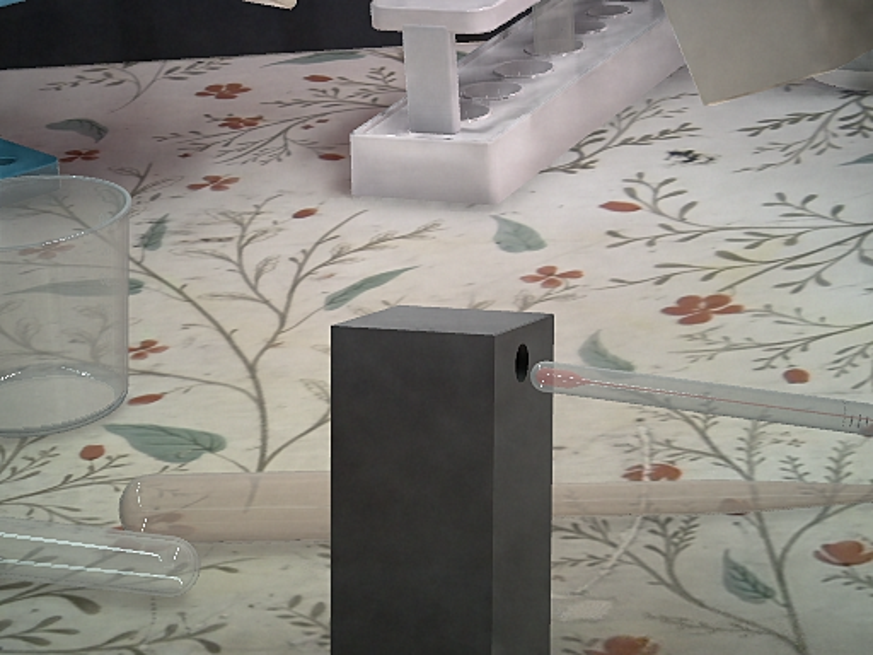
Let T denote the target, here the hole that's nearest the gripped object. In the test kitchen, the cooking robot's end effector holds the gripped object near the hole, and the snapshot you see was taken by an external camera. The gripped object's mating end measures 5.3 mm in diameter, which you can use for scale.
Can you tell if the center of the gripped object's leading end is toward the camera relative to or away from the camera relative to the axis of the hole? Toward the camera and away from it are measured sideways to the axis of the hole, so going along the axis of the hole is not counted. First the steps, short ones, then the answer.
Leading end at [531, 374], hole at [522, 363]
Gap along the axis ≈ 3.4 mm
Pushed straight in, it lands at [512, 373]
Its miss has a component of 9.0 px toward the camera
Scale that way ≈ 1.94 px/mm
Offset = 9.0 / 1.94 = 4.6 mm
Answer: Toward

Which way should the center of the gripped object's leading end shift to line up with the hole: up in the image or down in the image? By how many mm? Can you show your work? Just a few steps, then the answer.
Leading end at [531, 374], hole at [522, 363]
Gap along the axis ≈ 3.4 mm
Pushed straight in, it lands at [512, 373]
Its miss has a component of 10.8 px down in the image
Scale that way ≈ 5.83 px/mm
Offset = 10.8 / 5.83 = 1.9 mm
Answer: 1.9 mm up

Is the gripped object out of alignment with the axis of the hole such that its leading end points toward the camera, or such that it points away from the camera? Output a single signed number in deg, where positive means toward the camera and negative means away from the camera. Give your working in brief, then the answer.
Leading end at [531, 374]
50 mm back along its center line: [818, 412]
If it were straight, that would be at [817, 392]
The difference has a component of 2.7 px away from the camera
At about 1.47 px/mm, that's 2.7 / 1.47 = 1.8 mm
Its rear end leans asin(1.8 / 50) = 2° that way, so its leading end points toward the camera
Answer: 2

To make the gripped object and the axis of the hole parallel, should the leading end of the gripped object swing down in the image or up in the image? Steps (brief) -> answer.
Leading end at [531, 374]
50 mm back along its center line: [818, 412]
If it were straight, that would be at [817, 392]
The difference has a component of 20.3 px down in the image
At about 6.06 px/mm, that's 20.3 / 6.06 = 3.3 mm
Its rear end leans asin(3.3 / 50) = 4° that way, so its leading end points up in the image
Answer: Down

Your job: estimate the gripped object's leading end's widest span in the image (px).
28

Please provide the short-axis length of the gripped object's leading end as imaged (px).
8

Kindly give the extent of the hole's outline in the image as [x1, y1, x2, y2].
[515, 343, 528, 382]

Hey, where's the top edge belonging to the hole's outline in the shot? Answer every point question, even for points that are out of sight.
[523, 343]

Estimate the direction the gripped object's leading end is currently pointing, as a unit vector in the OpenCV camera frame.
[-0.94, -0.12, 0.32]

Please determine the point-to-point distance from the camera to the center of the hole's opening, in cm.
53.5 cm

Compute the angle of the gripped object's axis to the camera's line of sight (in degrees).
73

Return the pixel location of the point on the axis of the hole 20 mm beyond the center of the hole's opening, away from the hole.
[632, 369]

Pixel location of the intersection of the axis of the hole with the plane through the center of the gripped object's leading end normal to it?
[540, 364]
